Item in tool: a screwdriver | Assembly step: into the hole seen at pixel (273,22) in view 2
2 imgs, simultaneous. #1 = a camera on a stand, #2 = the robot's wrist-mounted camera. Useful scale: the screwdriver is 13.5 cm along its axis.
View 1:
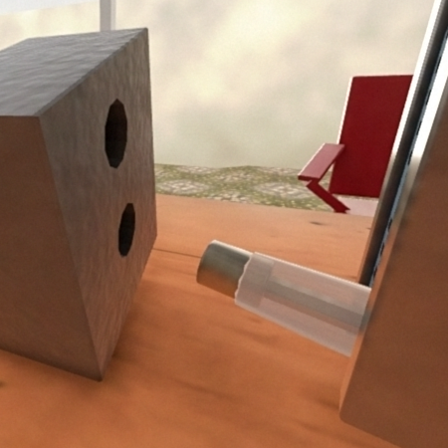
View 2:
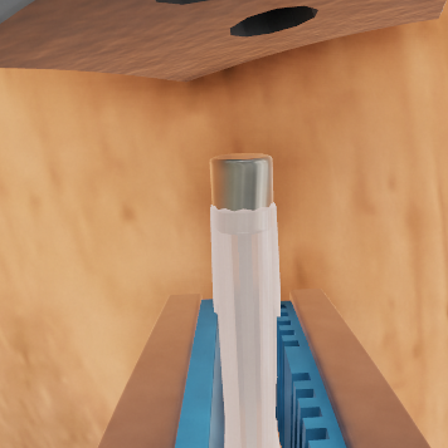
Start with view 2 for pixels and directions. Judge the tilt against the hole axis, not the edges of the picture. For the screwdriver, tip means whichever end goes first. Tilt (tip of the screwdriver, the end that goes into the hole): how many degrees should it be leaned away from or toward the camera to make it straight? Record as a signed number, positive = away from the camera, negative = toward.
7°
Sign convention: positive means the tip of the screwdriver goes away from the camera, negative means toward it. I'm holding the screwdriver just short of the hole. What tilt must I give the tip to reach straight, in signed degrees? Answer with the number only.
7
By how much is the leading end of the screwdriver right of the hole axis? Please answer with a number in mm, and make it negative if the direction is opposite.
-10
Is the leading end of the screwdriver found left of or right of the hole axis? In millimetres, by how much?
Left, 10 mm
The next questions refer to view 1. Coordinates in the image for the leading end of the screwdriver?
(204, 261)
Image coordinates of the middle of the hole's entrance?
(127, 230)
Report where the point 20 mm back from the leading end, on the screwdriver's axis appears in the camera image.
(327, 309)
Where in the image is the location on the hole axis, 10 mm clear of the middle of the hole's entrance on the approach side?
(170, 236)
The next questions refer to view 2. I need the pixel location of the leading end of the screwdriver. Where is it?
(240, 155)
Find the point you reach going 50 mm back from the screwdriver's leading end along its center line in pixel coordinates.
(251, 432)
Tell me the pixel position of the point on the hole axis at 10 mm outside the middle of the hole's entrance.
(292, 84)
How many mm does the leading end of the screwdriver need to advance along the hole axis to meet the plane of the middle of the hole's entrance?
19 mm
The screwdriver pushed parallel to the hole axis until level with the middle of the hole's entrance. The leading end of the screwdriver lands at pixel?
(205, 38)
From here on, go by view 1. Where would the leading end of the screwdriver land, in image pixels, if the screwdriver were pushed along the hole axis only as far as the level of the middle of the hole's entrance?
(112, 246)
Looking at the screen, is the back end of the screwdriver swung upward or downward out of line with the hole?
downward
